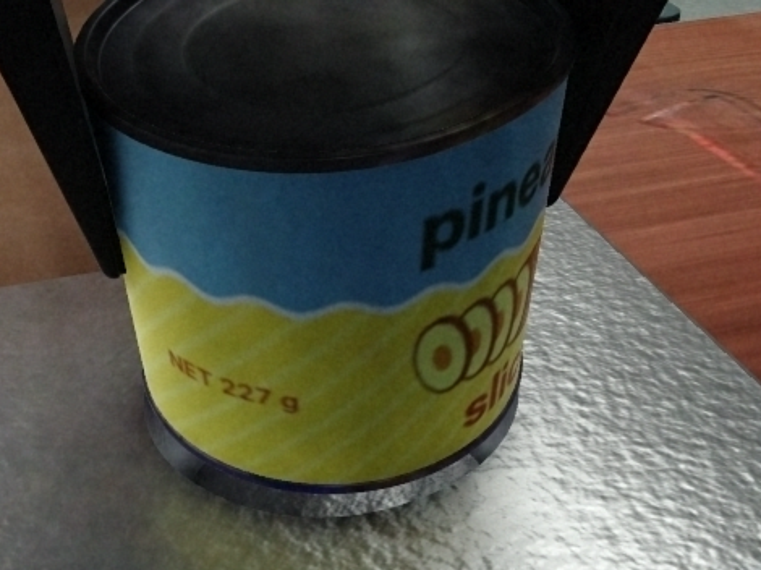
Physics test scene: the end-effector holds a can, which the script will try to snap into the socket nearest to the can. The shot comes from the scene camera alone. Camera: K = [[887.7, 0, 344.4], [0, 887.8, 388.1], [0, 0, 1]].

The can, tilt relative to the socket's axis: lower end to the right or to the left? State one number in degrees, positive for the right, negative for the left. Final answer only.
-1
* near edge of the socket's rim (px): [338, 517]
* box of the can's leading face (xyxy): [142, 240, 521, 495]
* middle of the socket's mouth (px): [331, 380]
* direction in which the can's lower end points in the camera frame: [0.00, 0.72, 0.70]
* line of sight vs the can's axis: 48 degrees
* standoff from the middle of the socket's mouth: 7 mm
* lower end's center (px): [332, 348]
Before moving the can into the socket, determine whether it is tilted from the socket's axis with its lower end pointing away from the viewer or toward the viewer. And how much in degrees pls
6 degrees away
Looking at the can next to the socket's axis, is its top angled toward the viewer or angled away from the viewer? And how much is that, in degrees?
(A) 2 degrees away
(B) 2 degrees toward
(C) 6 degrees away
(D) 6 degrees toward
D
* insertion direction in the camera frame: [0.03, 0.79, 0.62]
